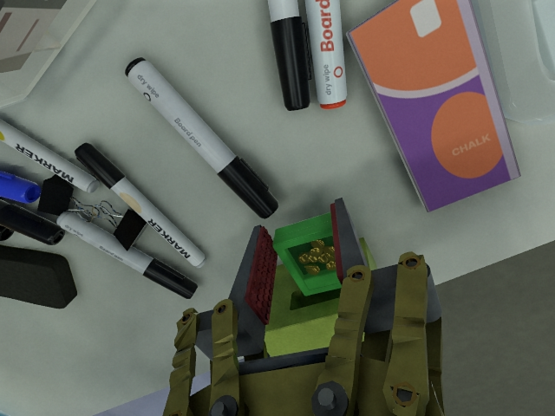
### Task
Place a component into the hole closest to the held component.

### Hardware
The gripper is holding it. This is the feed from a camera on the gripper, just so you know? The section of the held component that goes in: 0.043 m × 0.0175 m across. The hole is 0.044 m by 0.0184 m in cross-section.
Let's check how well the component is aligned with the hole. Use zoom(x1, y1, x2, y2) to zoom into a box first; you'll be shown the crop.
zoom(250, 180, 420, 350)
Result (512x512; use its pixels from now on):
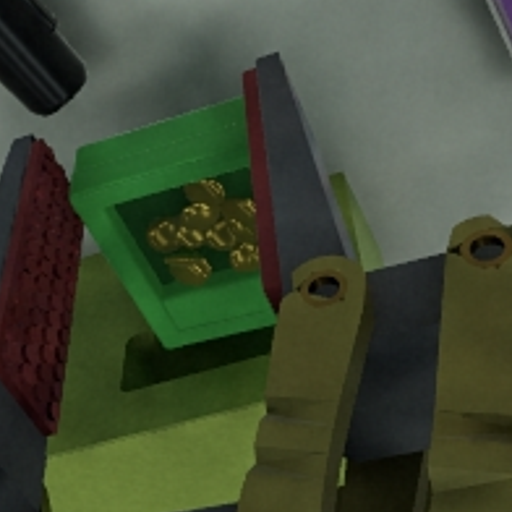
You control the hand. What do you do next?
Tilt the component's back end 9° farther from the camera, pivoting on its leading end. Shift the component 14 mm left. Then push it straight in.
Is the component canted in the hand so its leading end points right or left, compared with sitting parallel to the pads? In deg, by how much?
0°
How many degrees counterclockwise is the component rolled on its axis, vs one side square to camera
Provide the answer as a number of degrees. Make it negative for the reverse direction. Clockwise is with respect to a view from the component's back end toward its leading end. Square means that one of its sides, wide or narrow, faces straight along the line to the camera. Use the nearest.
-18
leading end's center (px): x=250, y=303
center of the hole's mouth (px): x=205, y=341
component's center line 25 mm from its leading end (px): x=212, y=234
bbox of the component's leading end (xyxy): [165, 254, 346, 352]
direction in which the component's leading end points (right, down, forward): [0.43, 0.74, 0.52]
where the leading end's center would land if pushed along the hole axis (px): x=254, y=311
